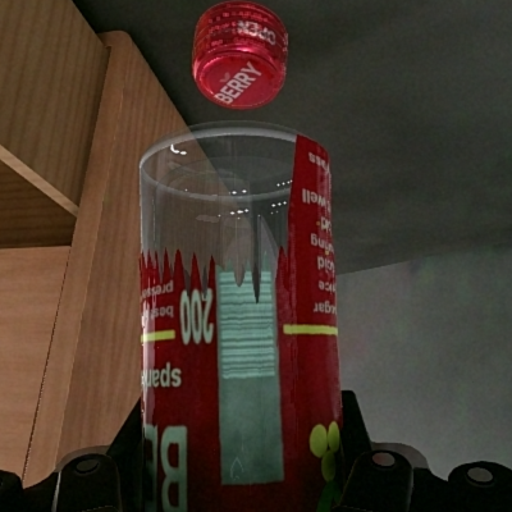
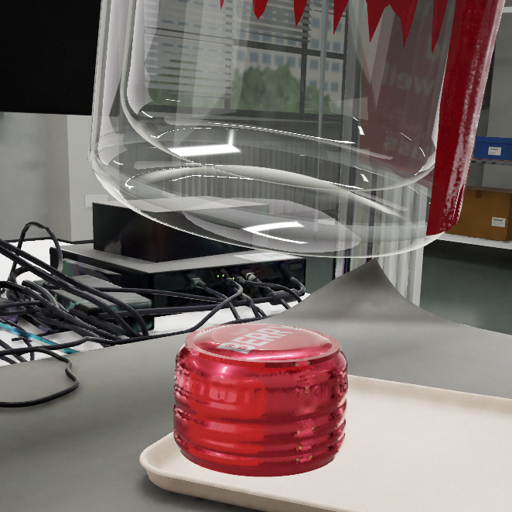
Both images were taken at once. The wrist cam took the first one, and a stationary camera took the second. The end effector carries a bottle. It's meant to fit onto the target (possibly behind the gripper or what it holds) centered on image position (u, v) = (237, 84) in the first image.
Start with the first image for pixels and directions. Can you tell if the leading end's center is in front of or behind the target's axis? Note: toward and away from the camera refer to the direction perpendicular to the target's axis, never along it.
Behind
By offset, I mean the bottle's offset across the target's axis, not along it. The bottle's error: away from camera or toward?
Away from the camera.
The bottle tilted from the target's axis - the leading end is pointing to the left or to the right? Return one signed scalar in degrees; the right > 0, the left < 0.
-6
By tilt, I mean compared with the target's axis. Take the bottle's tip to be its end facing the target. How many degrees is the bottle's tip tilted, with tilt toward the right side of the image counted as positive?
-6°
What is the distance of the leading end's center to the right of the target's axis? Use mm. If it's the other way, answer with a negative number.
0.9
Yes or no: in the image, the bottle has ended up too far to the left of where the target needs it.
No
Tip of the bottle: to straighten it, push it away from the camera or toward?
Away
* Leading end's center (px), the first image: [234, 156]
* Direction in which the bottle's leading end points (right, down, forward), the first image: [-0.04, -0.98, 0.19]
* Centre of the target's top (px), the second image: [263, 336]
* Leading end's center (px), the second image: [272, 207]
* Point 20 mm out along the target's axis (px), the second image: [266, 210]
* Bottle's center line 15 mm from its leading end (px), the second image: [287, 103]
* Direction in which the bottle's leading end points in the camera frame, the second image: [-0.17, 0.89, 0.42]
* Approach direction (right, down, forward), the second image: [-0.05, 0.96, 0.28]
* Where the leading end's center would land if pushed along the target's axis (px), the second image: [268, 343]
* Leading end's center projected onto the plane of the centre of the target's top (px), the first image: [239, 96]
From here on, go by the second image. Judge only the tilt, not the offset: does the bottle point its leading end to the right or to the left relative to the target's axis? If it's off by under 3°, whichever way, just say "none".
Left
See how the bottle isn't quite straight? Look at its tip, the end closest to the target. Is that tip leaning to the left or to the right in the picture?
Left
